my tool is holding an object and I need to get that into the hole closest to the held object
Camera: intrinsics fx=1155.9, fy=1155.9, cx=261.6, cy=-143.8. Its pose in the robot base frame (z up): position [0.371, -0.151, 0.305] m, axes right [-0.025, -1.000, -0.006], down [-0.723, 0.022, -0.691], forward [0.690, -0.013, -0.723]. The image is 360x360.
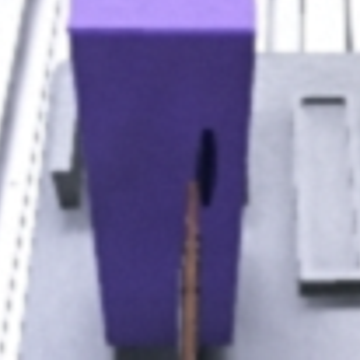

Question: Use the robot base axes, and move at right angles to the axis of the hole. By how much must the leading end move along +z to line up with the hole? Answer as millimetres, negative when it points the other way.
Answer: -2.9

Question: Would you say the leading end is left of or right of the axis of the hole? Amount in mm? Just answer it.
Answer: Left, 2.5 mm

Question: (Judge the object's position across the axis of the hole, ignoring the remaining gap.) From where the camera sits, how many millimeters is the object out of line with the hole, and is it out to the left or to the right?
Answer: 2.5 mm, to the left

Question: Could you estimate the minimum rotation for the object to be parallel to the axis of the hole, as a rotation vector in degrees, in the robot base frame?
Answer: [0, -21, -1]

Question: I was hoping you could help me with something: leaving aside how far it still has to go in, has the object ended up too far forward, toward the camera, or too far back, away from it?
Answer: forward

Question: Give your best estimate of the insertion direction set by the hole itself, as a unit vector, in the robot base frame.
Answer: [1.00, 0.00, 0.00]

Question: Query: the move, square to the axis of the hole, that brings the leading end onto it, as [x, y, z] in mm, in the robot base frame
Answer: [0.0, -2.4, -2.9]

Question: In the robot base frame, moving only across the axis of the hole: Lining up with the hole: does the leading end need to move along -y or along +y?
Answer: -y

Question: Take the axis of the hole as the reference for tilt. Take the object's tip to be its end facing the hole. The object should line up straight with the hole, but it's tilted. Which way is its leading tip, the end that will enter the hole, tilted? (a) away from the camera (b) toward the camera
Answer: a

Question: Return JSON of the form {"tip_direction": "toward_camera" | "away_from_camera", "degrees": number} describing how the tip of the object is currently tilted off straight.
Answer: {"tip_direction": "away_from_camera", "degrees": 20.7}

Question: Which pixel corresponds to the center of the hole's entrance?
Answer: [206, 170]

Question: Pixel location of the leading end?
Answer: [192, 245]

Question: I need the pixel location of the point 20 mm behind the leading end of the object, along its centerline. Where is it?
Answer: [190, 332]

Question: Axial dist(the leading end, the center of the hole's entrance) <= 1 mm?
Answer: No

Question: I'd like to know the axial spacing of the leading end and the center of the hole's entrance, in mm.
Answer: 16.9 mm

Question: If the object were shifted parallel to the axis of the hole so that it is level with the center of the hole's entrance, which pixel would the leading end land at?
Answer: [193, 162]
